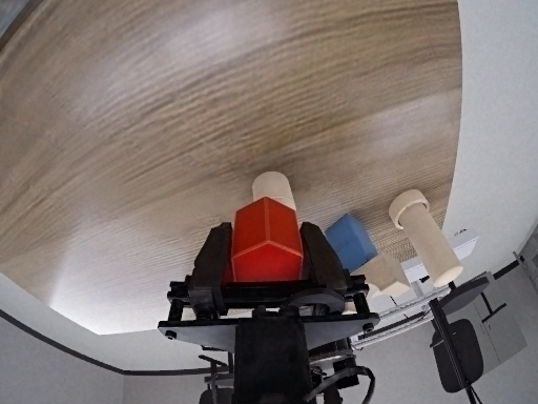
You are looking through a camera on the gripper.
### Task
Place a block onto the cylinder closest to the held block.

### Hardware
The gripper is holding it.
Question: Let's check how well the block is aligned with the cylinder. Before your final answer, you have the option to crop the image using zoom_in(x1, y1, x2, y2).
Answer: zoom_in(180, 150, 330, 300)
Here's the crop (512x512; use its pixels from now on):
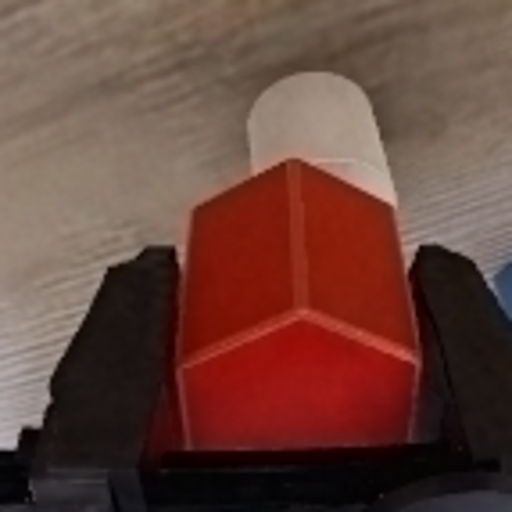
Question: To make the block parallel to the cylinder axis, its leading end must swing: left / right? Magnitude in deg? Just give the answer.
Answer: 4° left
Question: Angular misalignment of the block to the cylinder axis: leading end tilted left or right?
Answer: right
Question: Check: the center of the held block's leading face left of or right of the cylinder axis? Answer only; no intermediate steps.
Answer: left
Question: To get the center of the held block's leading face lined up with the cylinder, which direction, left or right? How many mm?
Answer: 8.2 mm right
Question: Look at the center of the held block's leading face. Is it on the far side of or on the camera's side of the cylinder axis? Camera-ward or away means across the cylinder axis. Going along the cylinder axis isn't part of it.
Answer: camera's side
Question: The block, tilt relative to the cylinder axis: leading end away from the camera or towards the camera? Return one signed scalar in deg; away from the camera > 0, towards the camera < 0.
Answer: 7
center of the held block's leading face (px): [292, 250]
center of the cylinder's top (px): [328, 213]
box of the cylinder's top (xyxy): [257, 160, 397, 261]
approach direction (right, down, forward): [-0.12, -0.67, 0.73]
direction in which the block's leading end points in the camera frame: [-0.04, -0.58, 0.81]
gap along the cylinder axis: 10.5 mm
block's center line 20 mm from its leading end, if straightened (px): [305, 332]
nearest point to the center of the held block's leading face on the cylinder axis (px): [335, 251]
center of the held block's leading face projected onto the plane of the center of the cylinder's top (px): [287, 212]
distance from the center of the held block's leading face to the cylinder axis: 8.5 mm
